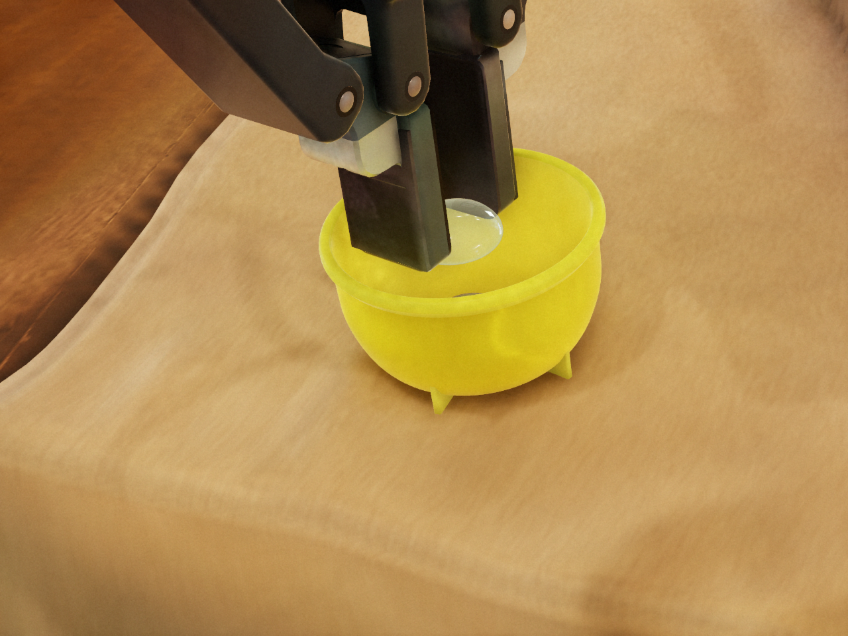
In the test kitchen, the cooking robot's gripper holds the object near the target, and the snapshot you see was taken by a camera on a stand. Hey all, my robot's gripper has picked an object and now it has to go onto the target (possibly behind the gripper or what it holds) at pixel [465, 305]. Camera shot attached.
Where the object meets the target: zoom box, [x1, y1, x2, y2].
[340, 190, 500, 350]
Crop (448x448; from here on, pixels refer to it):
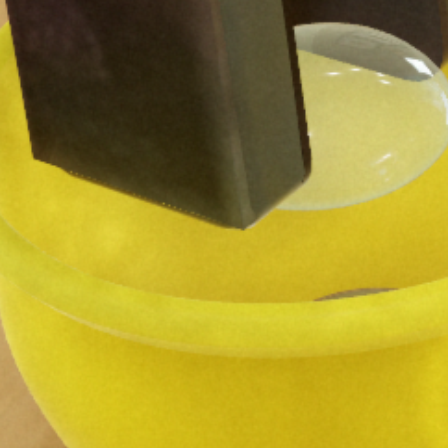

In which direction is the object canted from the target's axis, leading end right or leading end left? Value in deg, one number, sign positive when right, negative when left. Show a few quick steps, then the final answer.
Leading end at [321, 149]
10 mm back along its center line: [310, 36]
If it were straight, that would be at [303, 36]
The difference has a component of 7.8 px right
At about 13.58 px/mm, that's 7.8 / 13.58 = 0.6 mm
Its top leans asin(0.6 / 10) = 3° that way, so its leading end points left
Answer: -3

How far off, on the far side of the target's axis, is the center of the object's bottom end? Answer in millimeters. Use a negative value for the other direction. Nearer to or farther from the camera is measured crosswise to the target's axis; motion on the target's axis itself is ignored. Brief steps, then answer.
Leading end at [321, 149], target at [350, 323]
Gap along the axis ≈ 15.9 mm
Pushed straight on, it lands at [350, 322]
Its miss has a component of 1.4 px farther from the camera
Scale that way ≈ 7.49 px/mm
Offset = 1.4 / 7.49 = 0.2 mm
Answer: 0.2

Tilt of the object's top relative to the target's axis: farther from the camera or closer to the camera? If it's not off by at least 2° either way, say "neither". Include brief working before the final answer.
If it were straight, the object would be seen about 57° from end-on
It's seen about 57° from end-on
Its top leans 57 - 57 = 0°
Answer: neither
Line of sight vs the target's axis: 55°
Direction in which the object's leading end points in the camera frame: [0.09, 0.81, 0.58]
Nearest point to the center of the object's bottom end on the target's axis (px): [322, 150]
